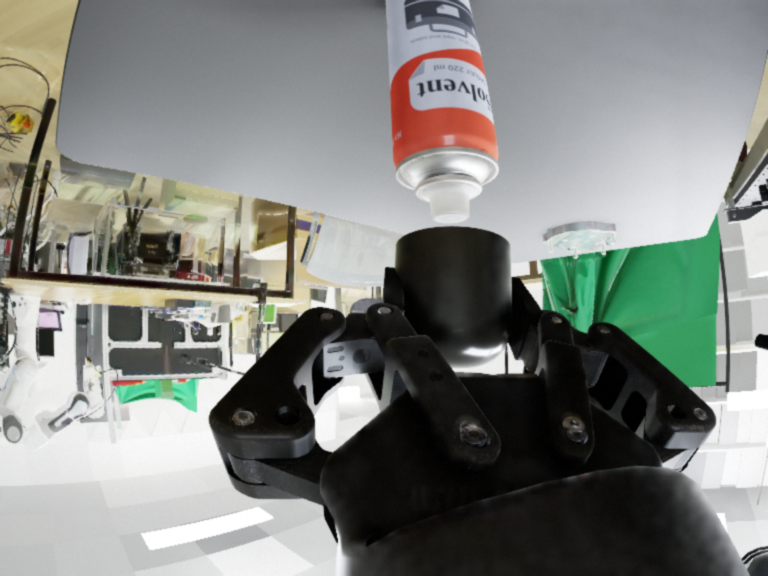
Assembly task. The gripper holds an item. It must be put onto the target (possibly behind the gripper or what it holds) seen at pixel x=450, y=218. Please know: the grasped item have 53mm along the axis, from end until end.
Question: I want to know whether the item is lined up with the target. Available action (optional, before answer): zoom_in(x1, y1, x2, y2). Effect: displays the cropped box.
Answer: zoom_in(340, 150, 580, 390)
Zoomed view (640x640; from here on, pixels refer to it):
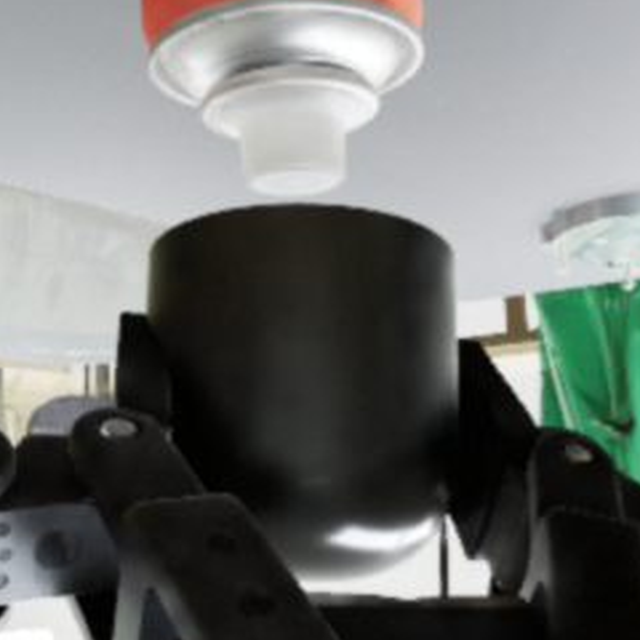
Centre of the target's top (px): [295, 183]
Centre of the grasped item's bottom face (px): [301, 262]
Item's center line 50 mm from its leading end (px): [295, 561]
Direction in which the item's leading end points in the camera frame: [0.06, -0.97, 0.23]
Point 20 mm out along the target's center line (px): [302, 294]
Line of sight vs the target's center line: 74°
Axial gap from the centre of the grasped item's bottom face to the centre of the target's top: 15.2 mm
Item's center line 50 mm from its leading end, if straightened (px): [314, 560]
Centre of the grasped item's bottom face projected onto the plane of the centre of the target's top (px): [295, 177]
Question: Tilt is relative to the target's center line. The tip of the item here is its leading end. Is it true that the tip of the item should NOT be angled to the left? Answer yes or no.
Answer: no
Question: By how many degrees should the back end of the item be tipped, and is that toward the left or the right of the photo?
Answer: 4°, toward the right.
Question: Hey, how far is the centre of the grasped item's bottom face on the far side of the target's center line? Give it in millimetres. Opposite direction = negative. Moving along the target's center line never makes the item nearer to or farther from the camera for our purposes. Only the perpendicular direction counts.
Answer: -3.8
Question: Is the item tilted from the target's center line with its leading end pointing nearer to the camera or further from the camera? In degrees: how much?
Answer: Further, 8°
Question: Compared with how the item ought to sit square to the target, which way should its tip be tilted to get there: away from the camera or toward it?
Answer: Toward it
